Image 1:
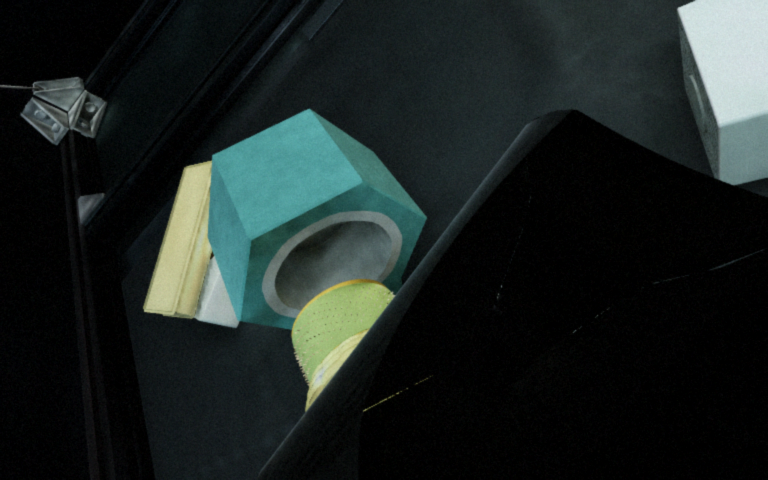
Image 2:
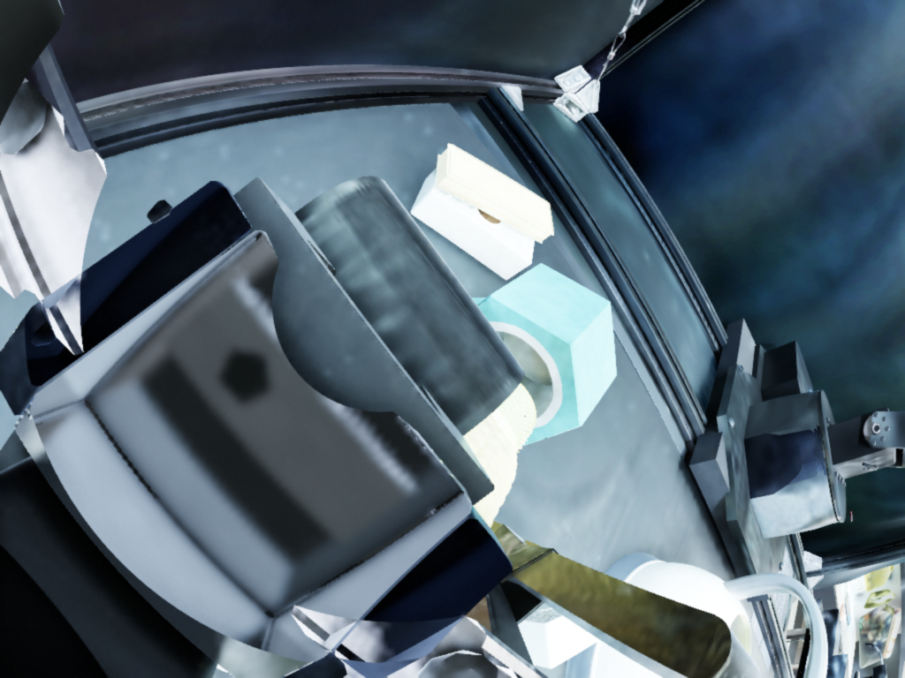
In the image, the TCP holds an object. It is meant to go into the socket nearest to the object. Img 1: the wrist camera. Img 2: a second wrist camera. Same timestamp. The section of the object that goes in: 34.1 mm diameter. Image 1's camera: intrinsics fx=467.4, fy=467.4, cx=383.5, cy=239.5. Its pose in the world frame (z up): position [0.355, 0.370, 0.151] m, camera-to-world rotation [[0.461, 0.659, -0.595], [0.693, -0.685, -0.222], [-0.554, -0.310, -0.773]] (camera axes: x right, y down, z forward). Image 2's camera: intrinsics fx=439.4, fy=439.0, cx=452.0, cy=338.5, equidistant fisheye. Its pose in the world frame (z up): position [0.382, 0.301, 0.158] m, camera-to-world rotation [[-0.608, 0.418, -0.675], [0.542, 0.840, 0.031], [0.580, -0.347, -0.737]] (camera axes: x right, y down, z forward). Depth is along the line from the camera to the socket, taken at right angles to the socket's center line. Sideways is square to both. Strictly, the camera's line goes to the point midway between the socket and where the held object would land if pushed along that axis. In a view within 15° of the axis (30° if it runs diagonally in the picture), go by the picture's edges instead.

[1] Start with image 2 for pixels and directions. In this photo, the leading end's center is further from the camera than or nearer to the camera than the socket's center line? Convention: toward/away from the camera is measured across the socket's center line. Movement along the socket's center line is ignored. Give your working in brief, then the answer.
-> Image 2: leading end at [497, 405], socket at [507, 378]
Image 1: leading end at [343, 318], socket at [336, 268]
Let g be the gap along the axis, d the offset away from image 2's camera, and s the offset downward in image 2
s ≈ 4.0 mm
In image 2 it looks 7.2 mm out along the axis: 0.71 g + 0.71 d - 0.01 s = 7.2
In image 1 it looks -4.3 mm across the axis (right is positive): 0.64 d + 0.77 s = -4.3
Solving: g = 21.7 mm, d = -11.5 mm
Answer: nearer
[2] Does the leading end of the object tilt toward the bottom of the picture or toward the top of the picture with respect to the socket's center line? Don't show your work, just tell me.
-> up
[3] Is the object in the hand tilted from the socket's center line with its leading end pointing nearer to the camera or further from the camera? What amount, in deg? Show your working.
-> If it were straight, the object would be seen about 48° from end-on
It's seen about 45° from end-on
Its tail end leans 48 - 45 = 3° nearer to the camera, so its leading end points further from the camera
Answer: 3° further
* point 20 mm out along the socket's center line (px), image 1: [368, 323]
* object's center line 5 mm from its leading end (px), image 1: [351, 334]
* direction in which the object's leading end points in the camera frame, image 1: [-0.44, -0.61, 0.66]
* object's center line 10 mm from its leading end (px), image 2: [479, 424]
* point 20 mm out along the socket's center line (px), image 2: [472, 409]
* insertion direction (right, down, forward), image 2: [0.61, -0.42, 0.68]
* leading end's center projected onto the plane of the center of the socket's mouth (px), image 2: [533, 369]
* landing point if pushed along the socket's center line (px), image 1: [308, 254]
